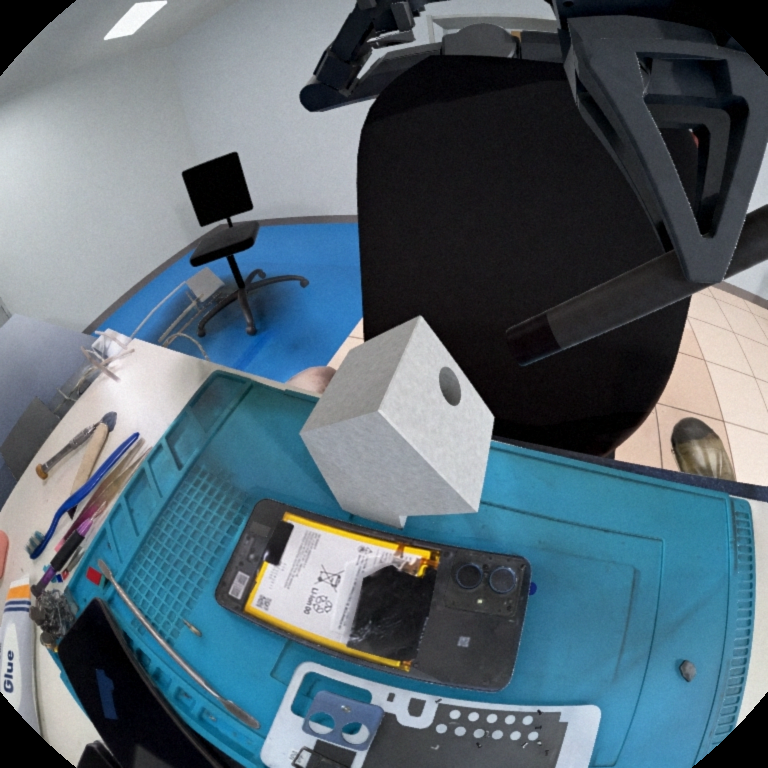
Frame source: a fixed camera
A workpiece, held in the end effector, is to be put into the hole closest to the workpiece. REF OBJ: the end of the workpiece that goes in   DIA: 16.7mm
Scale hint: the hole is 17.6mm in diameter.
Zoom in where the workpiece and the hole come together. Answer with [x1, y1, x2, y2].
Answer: [390, 240, 660, 510]
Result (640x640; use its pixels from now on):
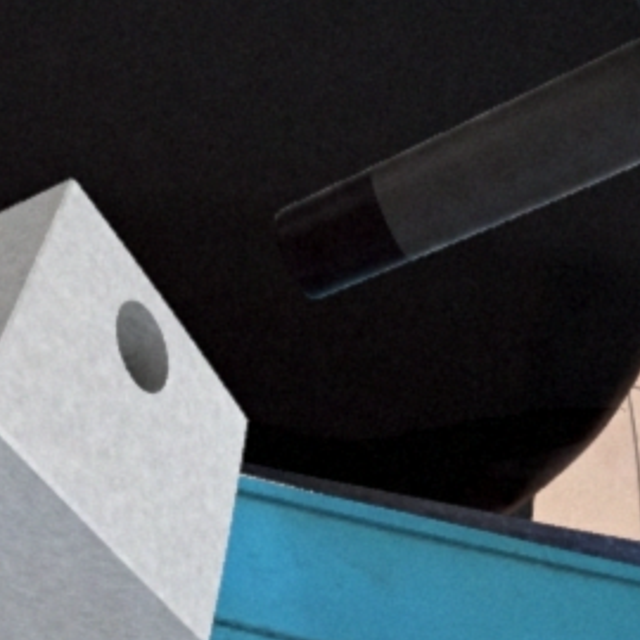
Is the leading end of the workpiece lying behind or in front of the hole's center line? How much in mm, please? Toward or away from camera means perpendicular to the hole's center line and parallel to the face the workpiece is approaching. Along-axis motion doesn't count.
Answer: Behind, 9 mm
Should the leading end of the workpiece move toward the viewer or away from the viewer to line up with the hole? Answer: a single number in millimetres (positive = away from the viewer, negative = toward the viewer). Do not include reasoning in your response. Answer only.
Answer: -9
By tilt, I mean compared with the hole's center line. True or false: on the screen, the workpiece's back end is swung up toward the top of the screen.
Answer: True
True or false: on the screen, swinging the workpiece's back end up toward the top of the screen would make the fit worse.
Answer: True
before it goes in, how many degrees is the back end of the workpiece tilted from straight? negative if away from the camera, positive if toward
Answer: +2°
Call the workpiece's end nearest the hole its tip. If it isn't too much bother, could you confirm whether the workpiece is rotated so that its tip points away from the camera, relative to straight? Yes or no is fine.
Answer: Yes
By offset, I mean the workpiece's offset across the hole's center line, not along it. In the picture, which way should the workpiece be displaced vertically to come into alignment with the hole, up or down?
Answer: Down
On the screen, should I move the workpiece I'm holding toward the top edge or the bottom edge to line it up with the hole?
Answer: bottom
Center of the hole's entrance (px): (143, 346)
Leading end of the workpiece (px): (295, 255)
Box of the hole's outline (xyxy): [115, 300, 168, 393]
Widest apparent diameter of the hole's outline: 97 px
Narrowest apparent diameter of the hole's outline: 46 px
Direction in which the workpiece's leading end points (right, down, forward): [-0.68, 0.32, 0.66]
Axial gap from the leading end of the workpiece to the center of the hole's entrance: 30 mm
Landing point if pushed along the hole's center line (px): (153, 304)
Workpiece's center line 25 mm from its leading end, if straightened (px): (428, 209)
